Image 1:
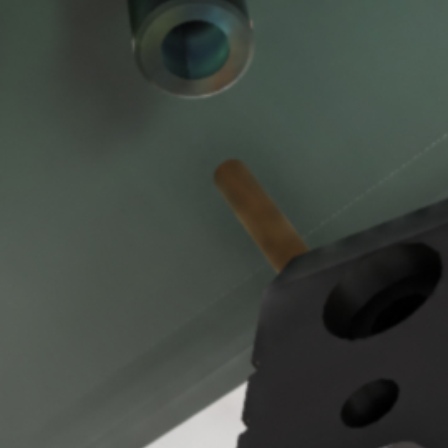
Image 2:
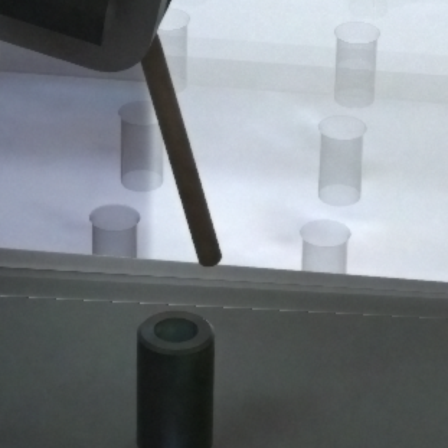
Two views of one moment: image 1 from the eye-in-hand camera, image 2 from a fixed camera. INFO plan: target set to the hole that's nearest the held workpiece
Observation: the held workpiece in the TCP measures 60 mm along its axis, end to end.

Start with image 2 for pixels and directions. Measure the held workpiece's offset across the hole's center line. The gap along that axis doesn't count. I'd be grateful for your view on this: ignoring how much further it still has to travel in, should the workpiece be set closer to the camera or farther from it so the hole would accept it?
closer

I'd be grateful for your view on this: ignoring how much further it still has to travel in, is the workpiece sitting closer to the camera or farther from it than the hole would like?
farther

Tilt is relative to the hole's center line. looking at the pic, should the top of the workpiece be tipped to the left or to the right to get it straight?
right

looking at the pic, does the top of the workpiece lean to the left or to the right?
left

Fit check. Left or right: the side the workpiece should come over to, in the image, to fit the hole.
Left
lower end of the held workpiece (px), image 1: (230, 175)
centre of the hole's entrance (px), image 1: (195, 50)
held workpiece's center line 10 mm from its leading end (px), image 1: (276, 237)
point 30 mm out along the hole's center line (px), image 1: (243, 328)
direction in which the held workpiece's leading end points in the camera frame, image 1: [-0.36, -0.35, 0.86]
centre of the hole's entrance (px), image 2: (175, 329)
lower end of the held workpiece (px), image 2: (211, 261)
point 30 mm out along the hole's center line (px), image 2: (179, 73)
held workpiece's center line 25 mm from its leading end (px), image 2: (151, 54)
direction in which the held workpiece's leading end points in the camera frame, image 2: [0.21, 0.83, 0.53]
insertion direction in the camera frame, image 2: [-0.05, 0.85, 0.53]
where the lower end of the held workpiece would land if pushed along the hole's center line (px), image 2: (210, 295)
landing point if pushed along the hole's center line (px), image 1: (224, 140)

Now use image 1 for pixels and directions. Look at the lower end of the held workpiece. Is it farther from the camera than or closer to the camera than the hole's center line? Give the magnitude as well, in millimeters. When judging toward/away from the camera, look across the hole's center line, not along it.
farther, 7.4 mm

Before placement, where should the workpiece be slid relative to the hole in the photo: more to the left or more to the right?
It should be slid more to the left.

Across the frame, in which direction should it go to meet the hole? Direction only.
left

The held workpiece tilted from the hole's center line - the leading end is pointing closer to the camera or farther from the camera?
farther

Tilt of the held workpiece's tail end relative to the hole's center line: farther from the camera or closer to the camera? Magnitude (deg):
closer, 8°
